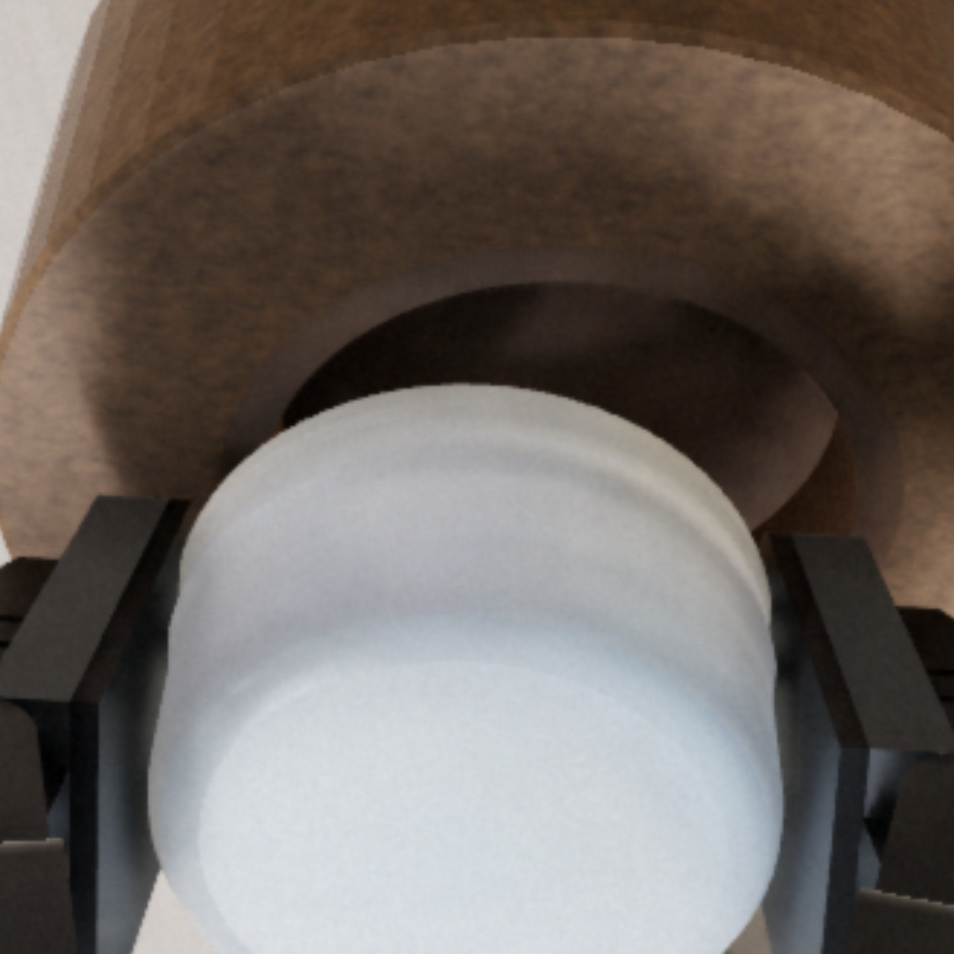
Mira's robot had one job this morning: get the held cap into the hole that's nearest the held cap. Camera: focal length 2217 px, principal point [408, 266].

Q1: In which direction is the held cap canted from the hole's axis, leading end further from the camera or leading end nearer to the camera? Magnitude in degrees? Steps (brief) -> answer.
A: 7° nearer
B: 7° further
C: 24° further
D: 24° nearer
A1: If it were straight, the held cap would be seen about 49° from end-on
It's seen about 42° from end-on
Its tail end leans 49 - 42 = 7° nearer to the camera, so its leading end points further from the camera
Final answer: B

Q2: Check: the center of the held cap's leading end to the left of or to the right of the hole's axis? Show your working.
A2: Leading end at [471, 623], hole at [558, 506]
Gap along the axis ≈ 12.0 mm
Pushed straight in, it lands at [475, 498]
Its miss has a component of 83.2 px to the left
Scale that way ≈ 13.66 px/mm
Offset = 83.2 / 13.66 = 6.1 mm
Final answer: Left
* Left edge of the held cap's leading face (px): [176, 617]
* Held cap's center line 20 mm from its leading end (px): [462, 842]
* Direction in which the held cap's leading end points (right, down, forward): [0.05, -0.54, 0.84]
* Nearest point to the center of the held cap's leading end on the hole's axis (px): [559, 632]
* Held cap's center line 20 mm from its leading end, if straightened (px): [464, 870]
